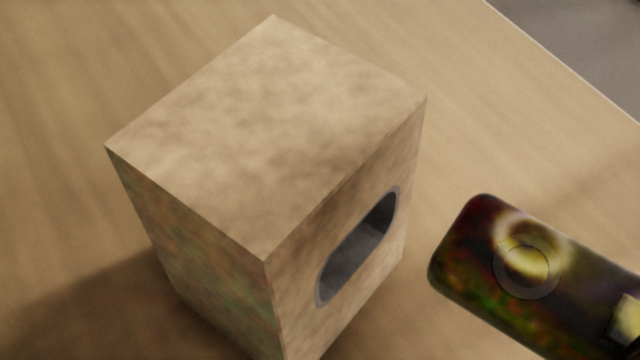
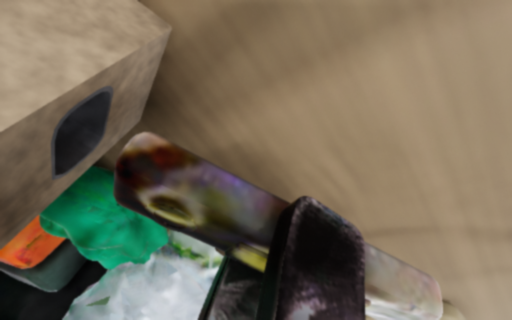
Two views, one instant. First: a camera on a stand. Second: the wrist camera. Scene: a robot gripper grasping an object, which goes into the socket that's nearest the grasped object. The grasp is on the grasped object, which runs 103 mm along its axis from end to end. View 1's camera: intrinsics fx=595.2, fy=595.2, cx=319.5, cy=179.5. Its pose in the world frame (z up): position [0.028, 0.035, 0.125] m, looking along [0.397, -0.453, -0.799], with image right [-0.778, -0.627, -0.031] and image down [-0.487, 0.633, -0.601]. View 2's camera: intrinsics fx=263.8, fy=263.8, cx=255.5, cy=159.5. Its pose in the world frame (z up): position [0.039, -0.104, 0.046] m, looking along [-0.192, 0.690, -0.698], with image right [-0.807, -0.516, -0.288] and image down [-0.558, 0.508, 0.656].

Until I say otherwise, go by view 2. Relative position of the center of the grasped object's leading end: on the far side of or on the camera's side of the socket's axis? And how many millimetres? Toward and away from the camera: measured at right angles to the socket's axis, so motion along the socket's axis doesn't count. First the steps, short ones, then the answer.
View 2: leading end at [122, 163], socket at [83, 135]
View 1: leading end at [447, 232], socket at [359, 246]
Let g be the gap along the axis, d the offset away from view 2's camera, and s the offset downward in view 2
s ≈ 1.1 mm
In view 2 it looks 11.1 mm out along the axis: 0.95 g + 0.32 d = 11.1
In view 1 it looks -13.8 mm across the axis (down is positive): 1.0 d + 0.07 s = -13.8
Solving: g = 16.4 mm, d = -13.9 mm
Answer: 13.9 mm to the camera's side
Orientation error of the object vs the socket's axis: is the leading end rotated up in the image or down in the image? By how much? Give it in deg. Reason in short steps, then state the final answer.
Leading end at [122, 163]
50 mm back along its center line: [281, 240]
If it were straight, that would be at [272, 256]
The difference has a component of 18.5 px up in the image
At about 3.43 px/mm, that's 18.5 / 3.43 = 5.4 mm
Its tail end leans asin(5.4 / 50) = 6° that way, so its leading end points down in the image
Answer: 6 deg down
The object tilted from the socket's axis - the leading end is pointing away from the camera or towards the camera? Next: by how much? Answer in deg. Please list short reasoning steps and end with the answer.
Leading end at [122, 163]
50 mm back along its center line: [281, 240]
If it were straight, that would be at [272, 256]
The difference has a component of 1.2 px towards the camera
At about 1.44 px/mm, that's 1.2 / 1.44 = 0.8 mm
Its tail end leans asin(0.8 / 50) = 1° that way, so its leading end points away from the camera
Answer: 1 deg away
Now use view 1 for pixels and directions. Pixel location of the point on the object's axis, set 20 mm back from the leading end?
[528, 279]
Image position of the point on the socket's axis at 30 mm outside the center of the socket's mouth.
[467, 317]
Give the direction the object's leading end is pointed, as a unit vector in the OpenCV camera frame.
[-0.82, -0.49, 0.30]
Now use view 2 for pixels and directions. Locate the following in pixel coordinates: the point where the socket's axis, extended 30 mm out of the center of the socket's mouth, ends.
[169, 188]
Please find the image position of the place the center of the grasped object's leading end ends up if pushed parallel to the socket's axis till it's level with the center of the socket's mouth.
[62, 127]
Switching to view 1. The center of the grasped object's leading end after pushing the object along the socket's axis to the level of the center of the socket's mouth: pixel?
[388, 196]
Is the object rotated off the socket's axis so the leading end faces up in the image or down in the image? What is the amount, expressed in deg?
1 deg down
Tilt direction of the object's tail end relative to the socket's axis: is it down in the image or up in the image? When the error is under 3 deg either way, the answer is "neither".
neither
